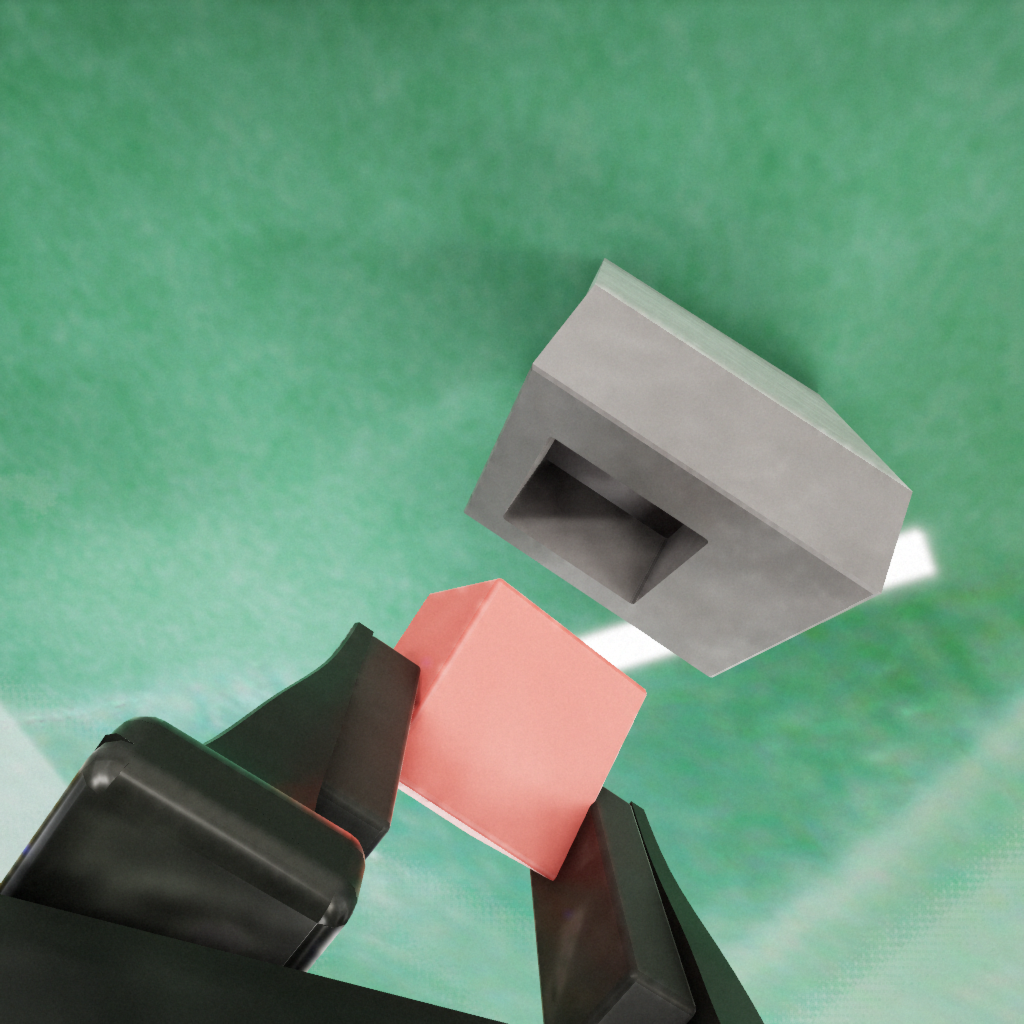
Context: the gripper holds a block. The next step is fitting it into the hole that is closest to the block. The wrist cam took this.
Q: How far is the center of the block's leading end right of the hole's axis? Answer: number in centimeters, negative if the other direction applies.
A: +0.03
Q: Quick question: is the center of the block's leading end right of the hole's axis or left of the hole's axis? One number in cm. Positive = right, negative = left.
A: +0.03
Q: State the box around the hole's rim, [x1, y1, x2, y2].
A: [502, 435, 710, 605]
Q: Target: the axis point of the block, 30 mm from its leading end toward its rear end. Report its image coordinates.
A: (449, 780)
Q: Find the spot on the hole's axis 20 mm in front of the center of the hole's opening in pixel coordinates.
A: (551, 600)
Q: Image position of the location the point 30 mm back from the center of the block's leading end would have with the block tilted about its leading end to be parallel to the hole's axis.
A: (448, 775)
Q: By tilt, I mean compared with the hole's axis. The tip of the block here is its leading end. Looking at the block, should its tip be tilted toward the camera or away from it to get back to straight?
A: away
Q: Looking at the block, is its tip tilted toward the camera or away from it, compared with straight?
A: toward
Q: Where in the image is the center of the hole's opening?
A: (595, 528)
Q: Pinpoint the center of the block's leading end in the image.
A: (531, 637)
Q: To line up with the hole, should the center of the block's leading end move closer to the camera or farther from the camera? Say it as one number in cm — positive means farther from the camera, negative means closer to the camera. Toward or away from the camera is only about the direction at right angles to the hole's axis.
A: -0.03
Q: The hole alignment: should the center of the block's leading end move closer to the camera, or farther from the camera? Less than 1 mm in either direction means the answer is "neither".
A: neither
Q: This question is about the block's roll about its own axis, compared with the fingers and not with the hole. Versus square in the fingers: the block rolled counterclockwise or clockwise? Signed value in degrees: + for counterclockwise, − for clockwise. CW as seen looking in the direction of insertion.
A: -7
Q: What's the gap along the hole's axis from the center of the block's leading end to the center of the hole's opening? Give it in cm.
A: 2.91 cm
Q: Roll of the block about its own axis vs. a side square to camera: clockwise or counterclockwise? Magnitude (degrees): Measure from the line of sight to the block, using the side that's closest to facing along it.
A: Clockwise, 23 degrees
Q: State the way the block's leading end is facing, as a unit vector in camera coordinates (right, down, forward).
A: [0.49, -0.78, 0.39]
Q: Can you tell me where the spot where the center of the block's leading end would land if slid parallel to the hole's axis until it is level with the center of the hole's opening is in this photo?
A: (596, 529)
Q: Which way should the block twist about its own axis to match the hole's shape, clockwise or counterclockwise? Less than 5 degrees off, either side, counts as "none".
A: Counterclockwise
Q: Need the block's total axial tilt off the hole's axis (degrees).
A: 8 degrees
